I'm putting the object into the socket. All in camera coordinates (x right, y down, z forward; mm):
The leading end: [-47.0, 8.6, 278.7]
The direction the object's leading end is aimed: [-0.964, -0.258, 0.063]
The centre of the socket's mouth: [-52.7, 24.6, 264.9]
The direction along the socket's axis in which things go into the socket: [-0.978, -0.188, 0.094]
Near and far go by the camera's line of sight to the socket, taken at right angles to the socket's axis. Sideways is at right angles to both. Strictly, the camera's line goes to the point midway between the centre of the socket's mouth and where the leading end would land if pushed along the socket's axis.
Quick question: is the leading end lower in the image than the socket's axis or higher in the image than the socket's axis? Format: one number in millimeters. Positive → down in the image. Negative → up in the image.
-18.1

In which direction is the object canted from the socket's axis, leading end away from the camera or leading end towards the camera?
Towards

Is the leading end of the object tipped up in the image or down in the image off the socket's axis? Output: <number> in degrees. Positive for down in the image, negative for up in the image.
-4

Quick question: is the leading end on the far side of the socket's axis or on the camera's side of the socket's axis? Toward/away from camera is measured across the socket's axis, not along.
Far side
